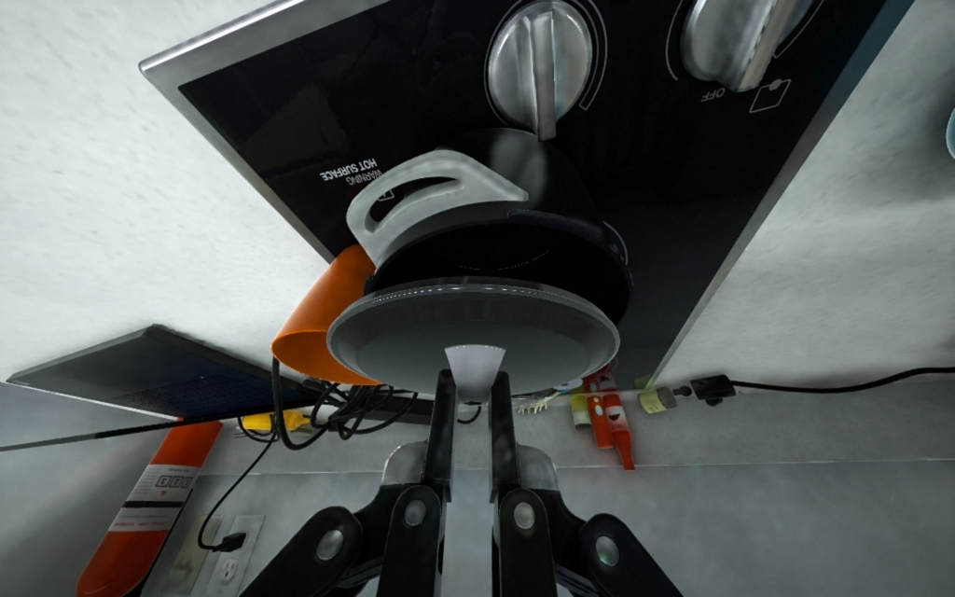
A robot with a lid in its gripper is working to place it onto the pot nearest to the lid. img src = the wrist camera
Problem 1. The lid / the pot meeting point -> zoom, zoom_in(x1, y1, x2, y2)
zoom_in(220, 0, 800, 580)
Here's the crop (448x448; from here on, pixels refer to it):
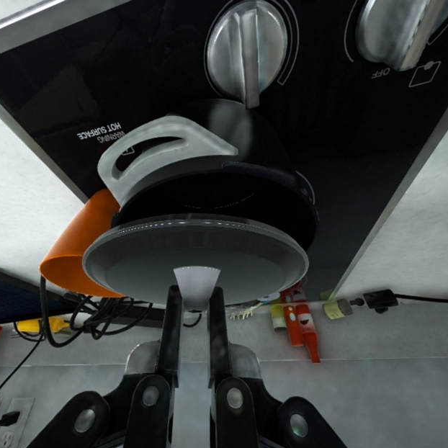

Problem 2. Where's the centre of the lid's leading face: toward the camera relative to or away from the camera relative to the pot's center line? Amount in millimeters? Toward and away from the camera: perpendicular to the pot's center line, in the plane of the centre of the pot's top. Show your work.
Leading end at (196, 272), pot at (214, 248)
Gap along the axis ≈ 15.0 mm
Pushed straight on, it lands at (196, 249)
Its miss has a component of 0.4 px away from the camera
Scale that way ≈ 0.89 px/mm
Offset = 0.4 / 0.89 = 0.4 mm
Answer: Away, 0.4 mm

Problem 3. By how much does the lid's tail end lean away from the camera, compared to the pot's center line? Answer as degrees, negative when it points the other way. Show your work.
Leading end at (196, 272)
20 mm back along its center line: (195, 309)
If it were straight, that would be at (195, 308)
The difference has a component of 1.1 px away from the camera
At about 0.62 px/mm, that's 1.1 / 0.62 = 1.8 mm
Its tail end leans asin(1.8 / 20) = 5° that way, so its leading end points toward the camera
Answer: 5

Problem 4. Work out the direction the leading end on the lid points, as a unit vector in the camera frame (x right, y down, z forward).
[0.00, -0.85, 0.53]

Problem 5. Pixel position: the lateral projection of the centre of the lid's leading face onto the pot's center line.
(215, 271)

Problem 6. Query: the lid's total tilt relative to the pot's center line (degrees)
5 degrees
